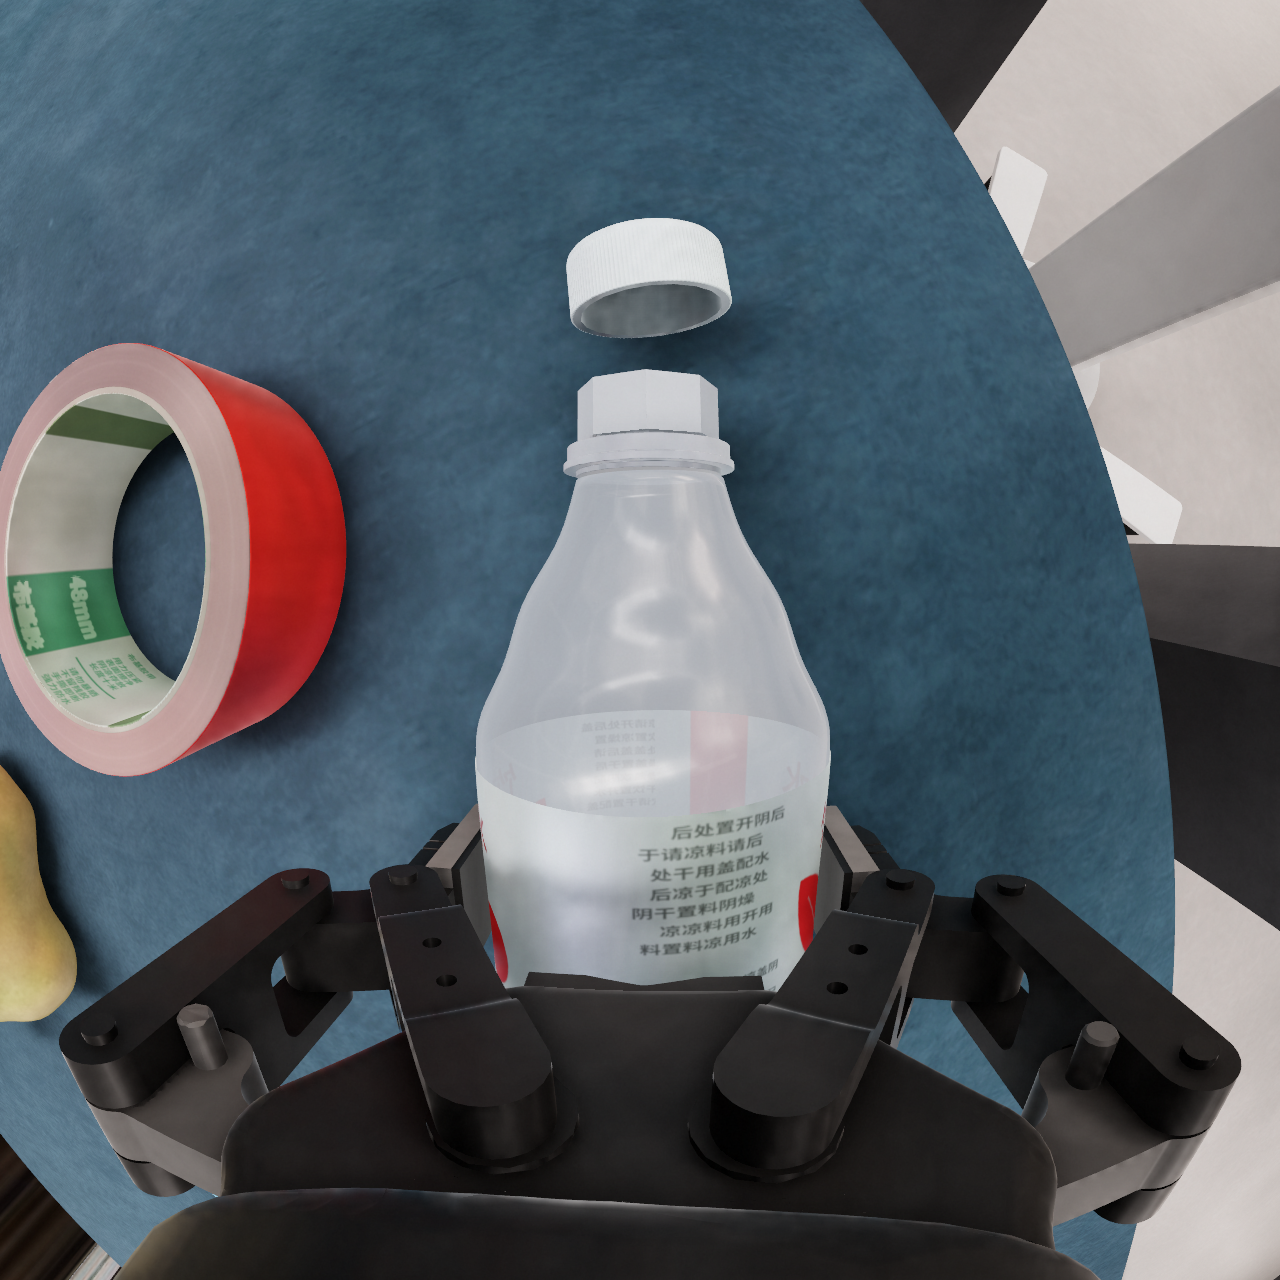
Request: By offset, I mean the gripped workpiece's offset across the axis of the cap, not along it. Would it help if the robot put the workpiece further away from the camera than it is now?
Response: Yes
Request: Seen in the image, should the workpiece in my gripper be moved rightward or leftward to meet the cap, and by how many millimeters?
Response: Rightward, 3 mm
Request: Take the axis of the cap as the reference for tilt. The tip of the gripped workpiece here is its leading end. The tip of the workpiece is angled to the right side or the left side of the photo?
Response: It is angled to the right side.
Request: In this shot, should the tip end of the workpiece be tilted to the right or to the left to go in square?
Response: It should be tilted to the left.
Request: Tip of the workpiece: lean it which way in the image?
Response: Left
